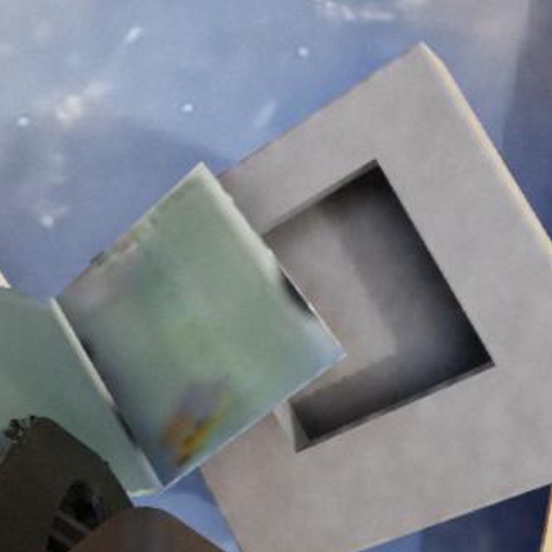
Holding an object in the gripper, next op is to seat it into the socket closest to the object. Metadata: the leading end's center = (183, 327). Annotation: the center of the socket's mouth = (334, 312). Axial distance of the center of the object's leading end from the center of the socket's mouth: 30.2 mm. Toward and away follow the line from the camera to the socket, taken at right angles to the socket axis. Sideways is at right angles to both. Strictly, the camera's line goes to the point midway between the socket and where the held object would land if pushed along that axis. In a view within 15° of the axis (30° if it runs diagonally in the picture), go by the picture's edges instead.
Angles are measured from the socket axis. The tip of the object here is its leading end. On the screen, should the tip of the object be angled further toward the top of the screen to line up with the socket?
Yes
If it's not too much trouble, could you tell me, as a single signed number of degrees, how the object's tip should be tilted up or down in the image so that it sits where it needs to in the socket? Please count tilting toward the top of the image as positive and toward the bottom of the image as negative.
+14°
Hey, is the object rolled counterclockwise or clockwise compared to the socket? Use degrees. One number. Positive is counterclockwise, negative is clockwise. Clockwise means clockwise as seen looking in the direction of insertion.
+11
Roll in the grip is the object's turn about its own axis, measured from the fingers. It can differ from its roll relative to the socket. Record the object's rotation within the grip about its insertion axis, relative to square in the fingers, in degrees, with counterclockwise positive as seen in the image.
-2°
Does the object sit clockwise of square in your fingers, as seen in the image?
Yes
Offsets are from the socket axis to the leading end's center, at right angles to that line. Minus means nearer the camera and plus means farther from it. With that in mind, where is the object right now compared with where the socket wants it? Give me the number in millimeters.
+18.9 mm
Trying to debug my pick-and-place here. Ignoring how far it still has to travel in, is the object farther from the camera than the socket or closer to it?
Farther
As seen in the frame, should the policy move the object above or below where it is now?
Below
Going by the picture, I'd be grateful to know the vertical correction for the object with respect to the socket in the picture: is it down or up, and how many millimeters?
Down, 7.7 mm
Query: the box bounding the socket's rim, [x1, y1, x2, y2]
[196, 158, 496, 453]
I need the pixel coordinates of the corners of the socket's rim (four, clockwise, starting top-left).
(196, 267), (375, 158), (496, 365), (296, 453)
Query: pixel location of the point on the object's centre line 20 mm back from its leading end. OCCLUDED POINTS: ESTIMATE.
(128, 314)
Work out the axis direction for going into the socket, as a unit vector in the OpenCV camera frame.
[0.50, -0.12, 0.86]
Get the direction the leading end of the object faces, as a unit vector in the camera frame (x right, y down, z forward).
[0.56, 0.12, 0.82]
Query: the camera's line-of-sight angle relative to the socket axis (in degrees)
15
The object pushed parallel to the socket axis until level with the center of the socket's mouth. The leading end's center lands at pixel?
(239, 309)
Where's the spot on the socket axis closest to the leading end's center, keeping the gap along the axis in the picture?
(291, 332)
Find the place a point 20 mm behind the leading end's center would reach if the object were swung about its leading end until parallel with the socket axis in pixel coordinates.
(135, 343)
